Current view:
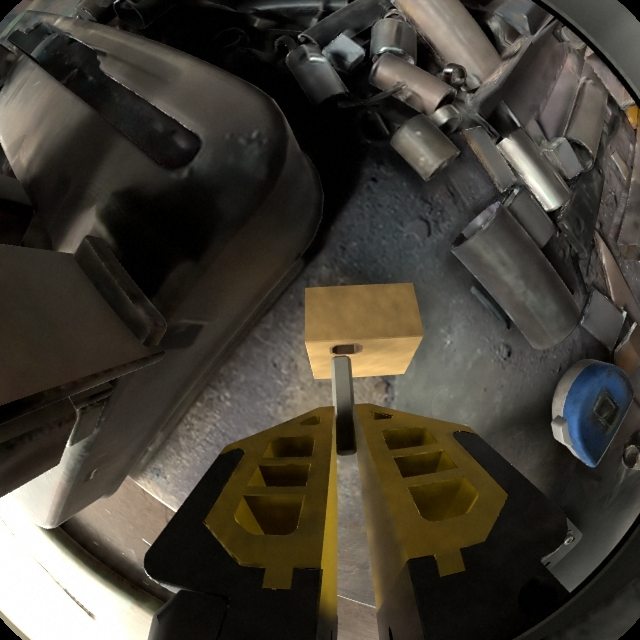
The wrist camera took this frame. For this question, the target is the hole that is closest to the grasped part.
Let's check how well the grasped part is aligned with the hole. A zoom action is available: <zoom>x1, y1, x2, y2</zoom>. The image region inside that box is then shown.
<zoom>280, 320, 410, 450</zoom>
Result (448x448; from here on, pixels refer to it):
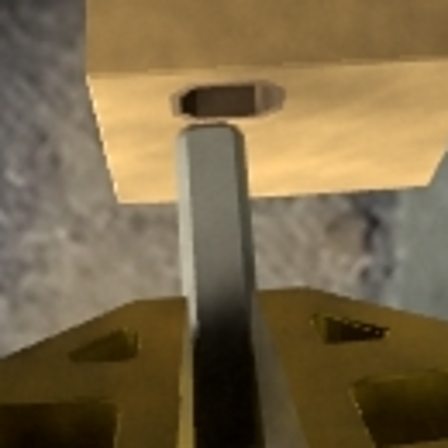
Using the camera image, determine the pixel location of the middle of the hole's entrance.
(227, 102)
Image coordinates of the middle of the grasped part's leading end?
(208, 127)
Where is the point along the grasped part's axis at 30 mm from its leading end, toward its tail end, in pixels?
(227, 414)
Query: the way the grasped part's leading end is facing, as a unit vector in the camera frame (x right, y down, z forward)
[-0.03, -0.84, 0.54]
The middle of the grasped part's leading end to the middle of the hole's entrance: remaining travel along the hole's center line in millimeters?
4.4 mm
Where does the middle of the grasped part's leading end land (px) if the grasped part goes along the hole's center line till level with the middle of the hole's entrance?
(206, 89)
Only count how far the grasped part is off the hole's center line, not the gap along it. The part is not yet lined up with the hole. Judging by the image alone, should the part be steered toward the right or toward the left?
Toward the right
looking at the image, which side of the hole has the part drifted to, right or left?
left
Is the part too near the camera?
Yes
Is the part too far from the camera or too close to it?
Too close to the camera, by 3.5 mm.
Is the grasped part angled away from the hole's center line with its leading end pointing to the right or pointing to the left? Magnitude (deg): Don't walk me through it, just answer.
Left, 0.8 deg
